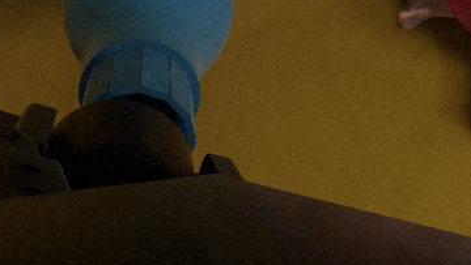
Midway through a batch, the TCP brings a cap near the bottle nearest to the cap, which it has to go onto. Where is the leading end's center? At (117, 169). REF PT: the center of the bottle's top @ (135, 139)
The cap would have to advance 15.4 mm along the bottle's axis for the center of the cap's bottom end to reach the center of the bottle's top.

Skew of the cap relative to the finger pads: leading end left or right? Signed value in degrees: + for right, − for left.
0.1

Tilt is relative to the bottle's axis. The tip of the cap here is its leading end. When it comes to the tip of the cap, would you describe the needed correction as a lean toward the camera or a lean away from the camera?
Toward

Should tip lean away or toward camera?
toward
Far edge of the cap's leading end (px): (111, 234)
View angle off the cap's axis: 27.4 deg
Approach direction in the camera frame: [-0.02, -0.46, 0.89]
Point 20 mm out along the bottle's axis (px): (132, 182)
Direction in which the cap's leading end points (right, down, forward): [-0.03, -0.36, 0.93]
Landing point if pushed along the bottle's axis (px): (120, 137)
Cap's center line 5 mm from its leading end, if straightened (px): (115, 181)
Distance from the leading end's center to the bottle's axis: 4.1 mm
